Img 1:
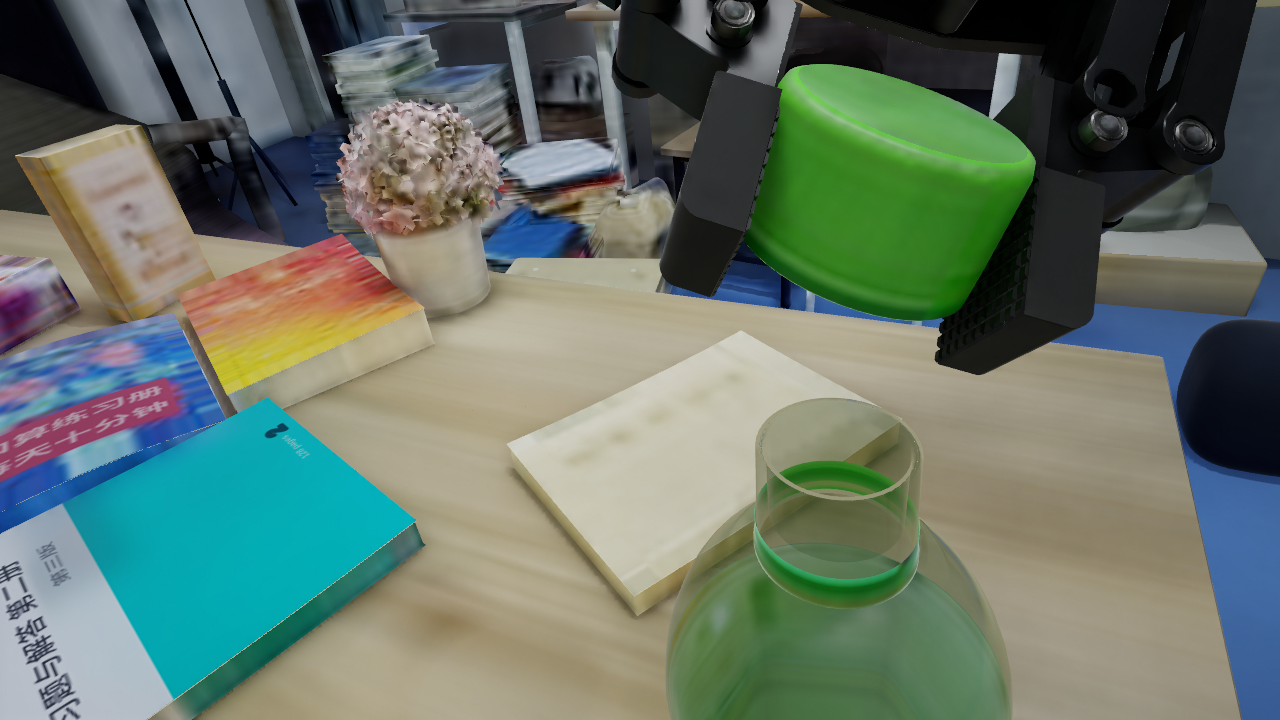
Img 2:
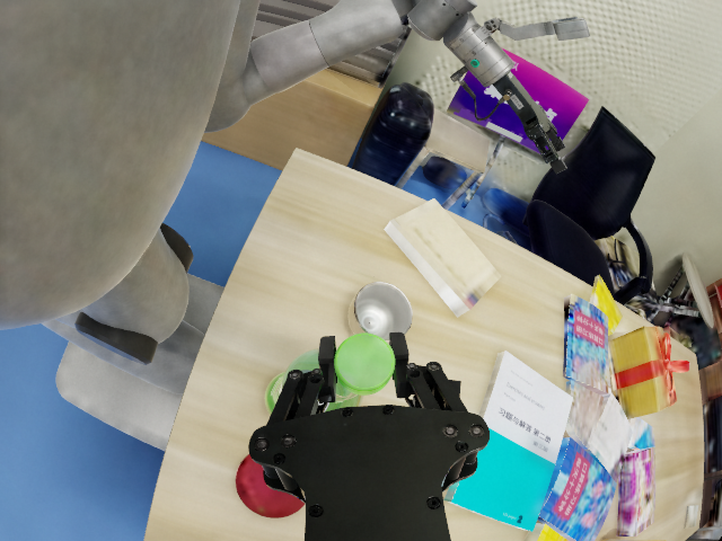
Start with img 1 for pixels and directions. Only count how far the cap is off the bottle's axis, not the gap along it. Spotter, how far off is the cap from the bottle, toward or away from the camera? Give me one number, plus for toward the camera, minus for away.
+2 mm
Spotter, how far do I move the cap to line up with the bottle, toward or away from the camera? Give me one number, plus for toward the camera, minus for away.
-2 mm
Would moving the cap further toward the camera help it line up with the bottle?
No
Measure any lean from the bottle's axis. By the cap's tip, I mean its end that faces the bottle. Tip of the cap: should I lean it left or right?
Right.
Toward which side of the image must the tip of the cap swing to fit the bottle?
Right
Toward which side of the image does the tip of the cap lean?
Left
